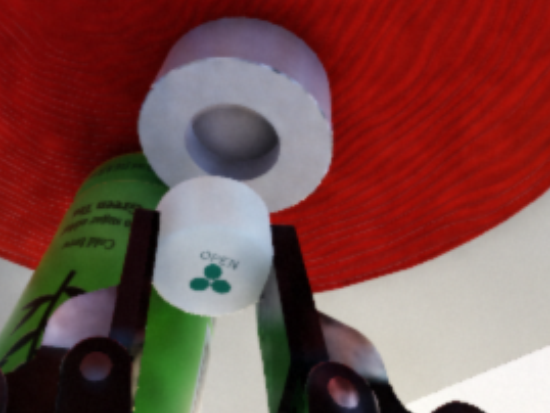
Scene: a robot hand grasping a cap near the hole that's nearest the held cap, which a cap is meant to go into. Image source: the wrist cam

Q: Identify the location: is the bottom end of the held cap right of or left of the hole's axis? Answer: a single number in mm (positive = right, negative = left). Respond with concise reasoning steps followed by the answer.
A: Leading end at (211, 219), hole at (231, 143)
Gap along the axis ≈ 34.0 mm
Pushed straight in, it lands at (230, 139)
Its miss has a component of 2.0 px left
Scale that way ≈ 3.14 px/mm
Offset = 2.0 / 3.14 = 0.6 mm
Answer: -0.6

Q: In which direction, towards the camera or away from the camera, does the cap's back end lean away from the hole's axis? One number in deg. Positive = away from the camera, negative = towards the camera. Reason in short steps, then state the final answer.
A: Leading end at (211, 219)
10 mm back along its center line: (211, 249)
If it were straight, that would be at (204, 250)
The difference has a component of 2.5 px towards the camera
At about 2.79 px/mm, that's 2.5 / 2.79 = 0.9 mm
Its back end leans asin(0.9 / 10) = 5° that way, so its leading end points away from the camera
Answer: -5
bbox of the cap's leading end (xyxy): [154, 173, 268, 262]
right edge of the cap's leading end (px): (267, 228)
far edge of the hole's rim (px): (223, 179)
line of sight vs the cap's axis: 43°
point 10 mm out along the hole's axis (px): (226, 164)
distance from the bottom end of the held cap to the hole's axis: 1.7 mm
